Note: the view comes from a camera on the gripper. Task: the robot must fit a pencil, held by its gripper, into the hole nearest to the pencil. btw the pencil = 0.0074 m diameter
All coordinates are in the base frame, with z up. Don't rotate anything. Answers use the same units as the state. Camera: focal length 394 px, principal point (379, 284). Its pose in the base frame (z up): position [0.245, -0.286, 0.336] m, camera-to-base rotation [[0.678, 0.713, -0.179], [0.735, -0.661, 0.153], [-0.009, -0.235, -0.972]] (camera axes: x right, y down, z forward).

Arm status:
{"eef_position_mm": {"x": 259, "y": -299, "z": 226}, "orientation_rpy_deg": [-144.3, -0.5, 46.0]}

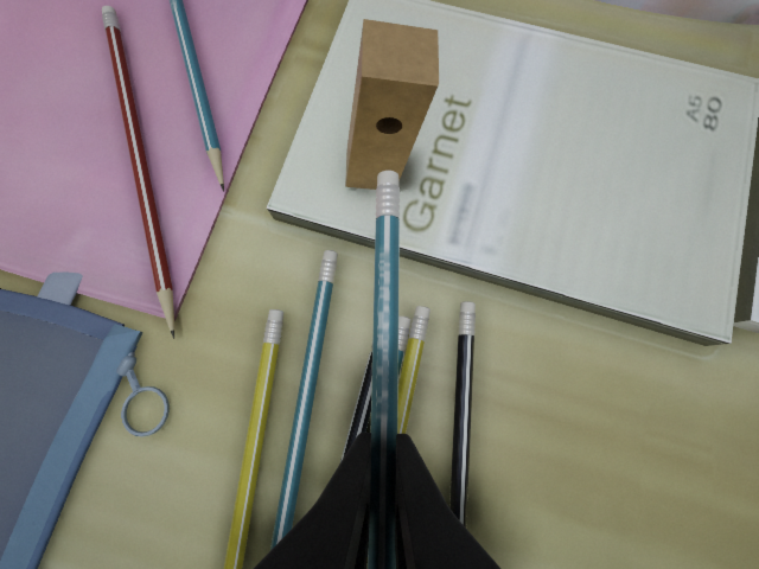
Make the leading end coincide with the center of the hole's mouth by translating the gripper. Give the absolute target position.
{"x": 243, "y": -284, "z": 219}
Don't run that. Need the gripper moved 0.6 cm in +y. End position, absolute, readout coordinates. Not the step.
{"x": 259, "y": -293, "z": 226}
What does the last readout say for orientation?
[-144.3, -0.5, 46.0]
